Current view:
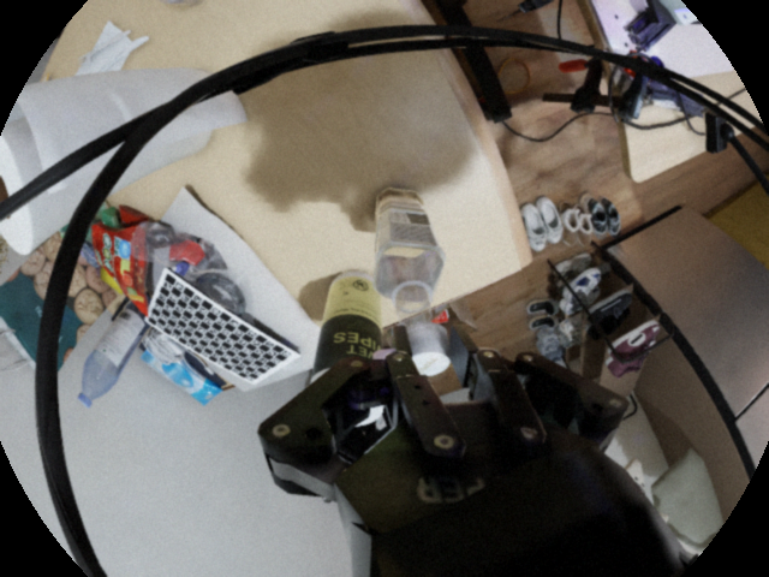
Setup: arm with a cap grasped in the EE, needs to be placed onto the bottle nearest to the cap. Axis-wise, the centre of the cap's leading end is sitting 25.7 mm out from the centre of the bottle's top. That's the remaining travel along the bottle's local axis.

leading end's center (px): (422, 337)
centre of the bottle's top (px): (414, 315)
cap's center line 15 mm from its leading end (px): (425, 356)
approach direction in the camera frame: [-0.01, -0.60, 0.80]
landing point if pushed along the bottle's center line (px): (418, 311)
